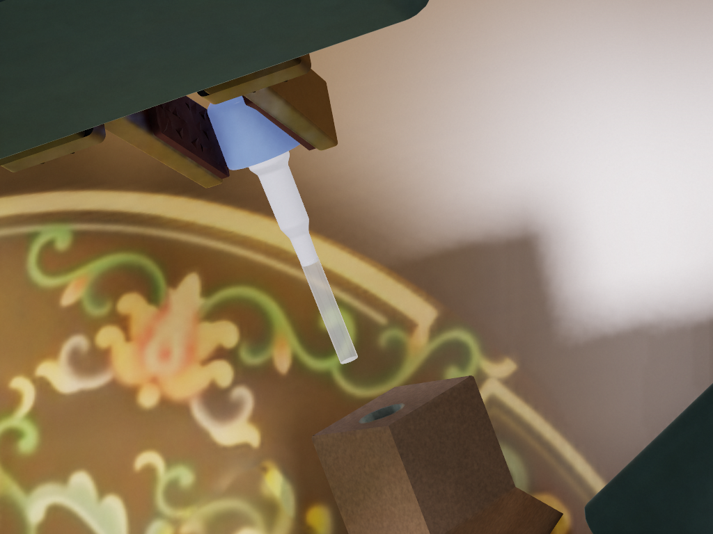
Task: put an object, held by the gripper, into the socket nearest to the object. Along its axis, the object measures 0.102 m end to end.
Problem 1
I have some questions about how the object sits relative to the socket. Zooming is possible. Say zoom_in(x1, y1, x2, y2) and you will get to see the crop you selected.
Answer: zoom_in(270, 270, 490, 490)
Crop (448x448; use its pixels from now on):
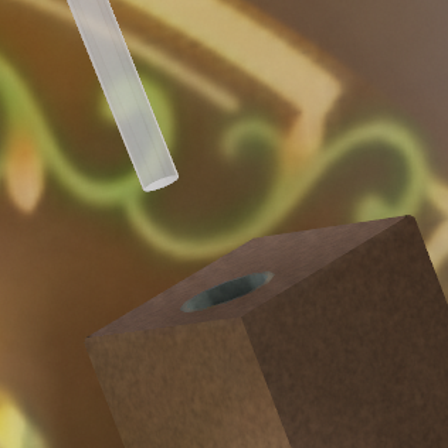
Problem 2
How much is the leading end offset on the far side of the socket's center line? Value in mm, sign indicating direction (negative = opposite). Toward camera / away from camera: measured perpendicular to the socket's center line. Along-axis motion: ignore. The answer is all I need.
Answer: 8.8
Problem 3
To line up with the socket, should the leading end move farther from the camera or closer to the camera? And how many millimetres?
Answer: 8.8 mm closer
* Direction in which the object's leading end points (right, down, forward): [0.36, 0.91, 0.19]
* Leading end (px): [161, 183]
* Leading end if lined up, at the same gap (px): [186, 187]
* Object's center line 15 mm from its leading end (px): [117, 74]
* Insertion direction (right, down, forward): [0.35, 0.92, 0.15]
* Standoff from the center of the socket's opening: 14.1 mm
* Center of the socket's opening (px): [227, 291]
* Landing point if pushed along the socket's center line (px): [201, 286]
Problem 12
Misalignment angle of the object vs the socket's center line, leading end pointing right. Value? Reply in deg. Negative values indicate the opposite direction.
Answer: 1
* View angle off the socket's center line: 78°
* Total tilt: 3°
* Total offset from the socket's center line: 9.2 mm
